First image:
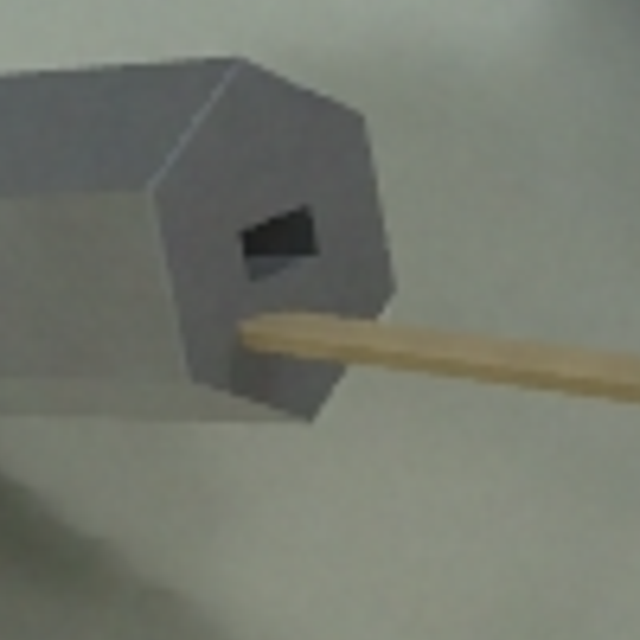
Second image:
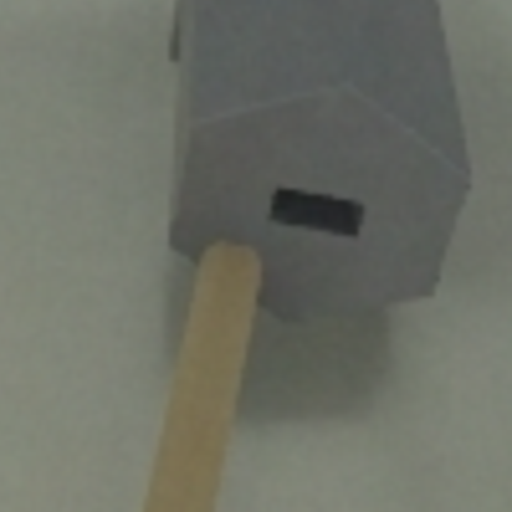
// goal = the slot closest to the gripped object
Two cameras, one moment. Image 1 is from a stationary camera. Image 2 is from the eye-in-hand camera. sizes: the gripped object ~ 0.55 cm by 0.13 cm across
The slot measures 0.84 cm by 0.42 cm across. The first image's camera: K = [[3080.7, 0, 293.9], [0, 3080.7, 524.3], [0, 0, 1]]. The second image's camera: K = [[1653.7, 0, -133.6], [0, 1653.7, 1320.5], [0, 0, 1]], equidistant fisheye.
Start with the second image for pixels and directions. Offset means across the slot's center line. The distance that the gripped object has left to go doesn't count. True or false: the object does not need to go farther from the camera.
True

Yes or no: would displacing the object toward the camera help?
Yes

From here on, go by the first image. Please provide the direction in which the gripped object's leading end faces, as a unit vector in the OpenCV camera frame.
[-0.68, -0.14, 0.72]

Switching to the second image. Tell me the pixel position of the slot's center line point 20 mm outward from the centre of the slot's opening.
[322, 341]

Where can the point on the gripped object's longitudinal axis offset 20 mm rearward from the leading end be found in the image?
[205, 387]

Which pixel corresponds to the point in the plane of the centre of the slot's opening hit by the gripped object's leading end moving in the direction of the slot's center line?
[235, 237]

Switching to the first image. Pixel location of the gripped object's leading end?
[253, 327]

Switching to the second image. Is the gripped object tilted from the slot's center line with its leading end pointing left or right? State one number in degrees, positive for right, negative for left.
7

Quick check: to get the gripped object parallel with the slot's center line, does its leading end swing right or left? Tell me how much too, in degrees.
7° left

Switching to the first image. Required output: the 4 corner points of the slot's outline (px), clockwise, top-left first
[239, 230], [309, 203], [319, 255], [249, 283]

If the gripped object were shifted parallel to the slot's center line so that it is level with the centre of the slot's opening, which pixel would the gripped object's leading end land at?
[233, 327]

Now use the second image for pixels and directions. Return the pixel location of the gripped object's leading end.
[235, 250]

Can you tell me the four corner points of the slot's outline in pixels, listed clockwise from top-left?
[275, 186], [366, 204], [357, 238], [267, 220]

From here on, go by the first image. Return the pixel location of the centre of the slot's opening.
[279, 243]

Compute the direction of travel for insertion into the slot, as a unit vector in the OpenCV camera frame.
[-0.74, -0.05, 0.67]

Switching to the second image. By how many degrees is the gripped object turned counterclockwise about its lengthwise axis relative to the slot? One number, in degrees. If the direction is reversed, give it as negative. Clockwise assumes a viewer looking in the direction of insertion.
0

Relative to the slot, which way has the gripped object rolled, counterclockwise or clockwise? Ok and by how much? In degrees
0°

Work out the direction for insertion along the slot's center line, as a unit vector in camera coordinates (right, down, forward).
[0.15, -0.95, 0.27]

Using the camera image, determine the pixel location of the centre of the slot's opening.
[317, 212]

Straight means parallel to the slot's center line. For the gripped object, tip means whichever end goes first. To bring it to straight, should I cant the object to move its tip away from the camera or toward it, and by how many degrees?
Tip away from the camera, 2°

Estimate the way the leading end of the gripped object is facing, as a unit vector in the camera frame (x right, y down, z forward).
[0.25, -0.95, 0.21]

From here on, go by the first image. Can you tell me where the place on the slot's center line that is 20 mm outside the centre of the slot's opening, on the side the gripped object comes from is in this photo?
[482, 239]

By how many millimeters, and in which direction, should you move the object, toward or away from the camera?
5.3 mm away from the camera

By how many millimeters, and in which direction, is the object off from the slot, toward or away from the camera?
5.3 mm toward the camera
